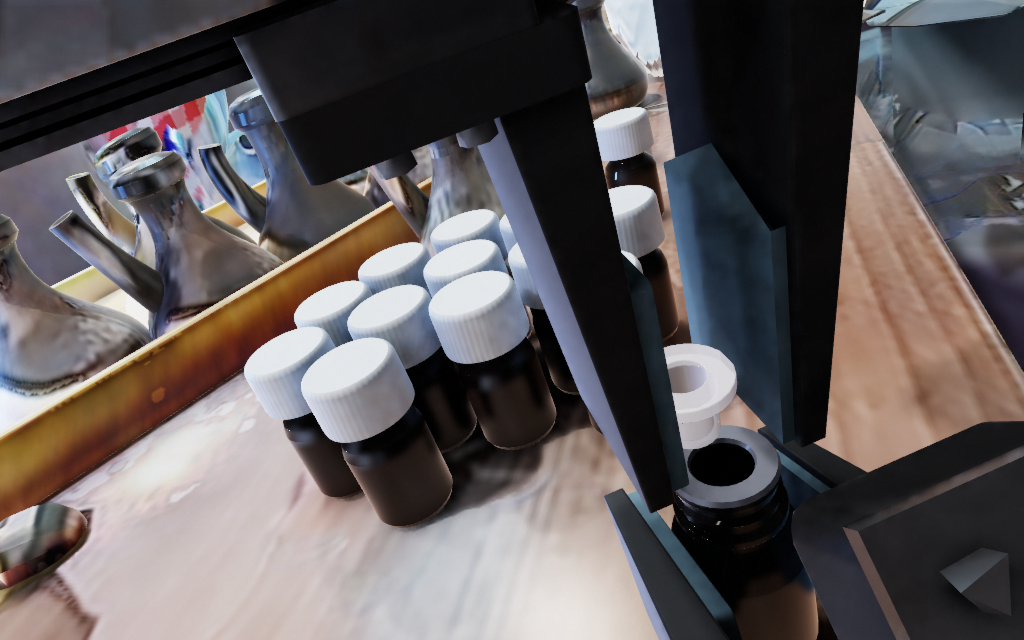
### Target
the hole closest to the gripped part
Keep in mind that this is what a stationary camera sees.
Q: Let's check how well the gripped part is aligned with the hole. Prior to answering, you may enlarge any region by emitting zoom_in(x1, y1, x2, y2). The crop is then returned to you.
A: zoom_in(600, 300, 800, 500)
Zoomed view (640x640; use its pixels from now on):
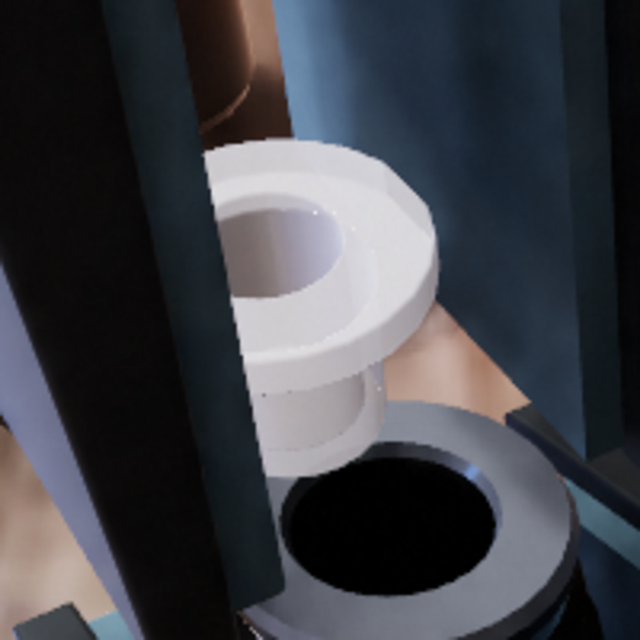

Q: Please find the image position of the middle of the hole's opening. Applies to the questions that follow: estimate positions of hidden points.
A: (388, 516)

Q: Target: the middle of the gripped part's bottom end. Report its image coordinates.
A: (292, 410)

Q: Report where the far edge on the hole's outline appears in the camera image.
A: (372, 447)

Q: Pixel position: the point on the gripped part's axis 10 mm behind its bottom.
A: (268, 277)

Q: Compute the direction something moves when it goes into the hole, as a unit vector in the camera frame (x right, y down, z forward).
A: [0.30, 0.83, 0.47]

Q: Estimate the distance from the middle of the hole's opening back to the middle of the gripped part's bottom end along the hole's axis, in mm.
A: 5.3

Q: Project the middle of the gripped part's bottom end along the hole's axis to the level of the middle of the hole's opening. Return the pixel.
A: (307, 480)

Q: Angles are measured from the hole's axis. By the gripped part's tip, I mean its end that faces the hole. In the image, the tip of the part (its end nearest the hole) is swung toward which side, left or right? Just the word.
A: left

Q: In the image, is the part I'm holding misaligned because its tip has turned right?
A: No

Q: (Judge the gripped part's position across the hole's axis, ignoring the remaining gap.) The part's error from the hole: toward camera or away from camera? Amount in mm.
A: Away from camera, 3.6 mm.

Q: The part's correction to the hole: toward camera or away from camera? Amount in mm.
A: Toward camera, 3.6 mm.

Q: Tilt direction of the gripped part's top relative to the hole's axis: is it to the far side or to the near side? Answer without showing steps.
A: near side

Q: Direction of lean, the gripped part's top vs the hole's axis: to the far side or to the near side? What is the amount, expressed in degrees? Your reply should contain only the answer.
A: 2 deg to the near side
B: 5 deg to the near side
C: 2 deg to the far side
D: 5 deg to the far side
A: B

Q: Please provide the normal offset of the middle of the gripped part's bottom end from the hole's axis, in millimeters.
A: 5.3
